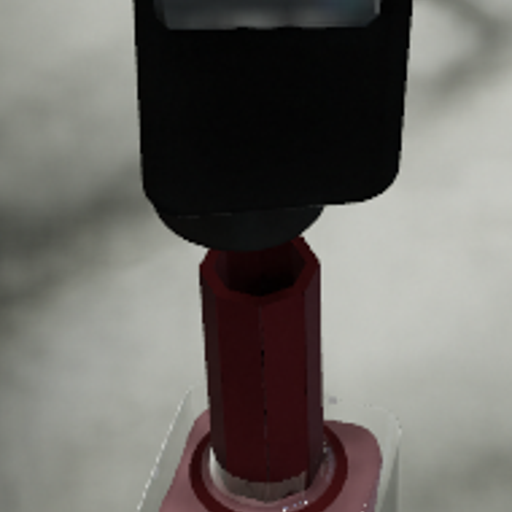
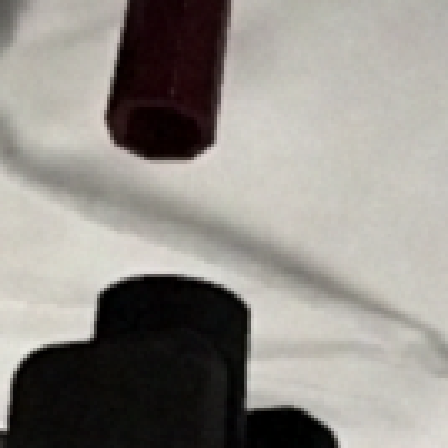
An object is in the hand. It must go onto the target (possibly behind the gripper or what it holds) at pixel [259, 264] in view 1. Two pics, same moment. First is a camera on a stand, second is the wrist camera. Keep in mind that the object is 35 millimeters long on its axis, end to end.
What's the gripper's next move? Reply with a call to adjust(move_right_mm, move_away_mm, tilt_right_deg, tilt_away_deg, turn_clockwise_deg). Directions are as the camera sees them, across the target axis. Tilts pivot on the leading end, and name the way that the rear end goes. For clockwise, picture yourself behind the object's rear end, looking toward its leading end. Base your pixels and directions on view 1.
adjust(1.6, 8.8, -1, 1, 0)
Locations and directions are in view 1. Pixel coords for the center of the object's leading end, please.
[240, 193]
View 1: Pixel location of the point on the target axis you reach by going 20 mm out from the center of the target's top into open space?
[252, 116]
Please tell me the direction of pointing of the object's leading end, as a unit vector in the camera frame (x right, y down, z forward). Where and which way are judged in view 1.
[-0.04, 0.76, 0.65]
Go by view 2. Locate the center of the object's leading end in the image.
[173, 308]
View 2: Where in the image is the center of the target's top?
[159, 131]
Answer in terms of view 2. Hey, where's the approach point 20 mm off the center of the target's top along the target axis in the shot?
[135, 289]
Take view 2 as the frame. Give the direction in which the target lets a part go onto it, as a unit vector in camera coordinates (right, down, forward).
[0.07, -0.73, 0.68]
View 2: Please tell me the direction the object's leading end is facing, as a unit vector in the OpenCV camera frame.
[0.04, -0.74, 0.67]
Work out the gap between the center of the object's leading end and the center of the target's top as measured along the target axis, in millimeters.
18
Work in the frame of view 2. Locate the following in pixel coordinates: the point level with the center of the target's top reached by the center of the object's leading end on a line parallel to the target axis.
[190, 174]
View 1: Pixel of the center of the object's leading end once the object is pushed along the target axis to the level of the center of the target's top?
[247, 324]
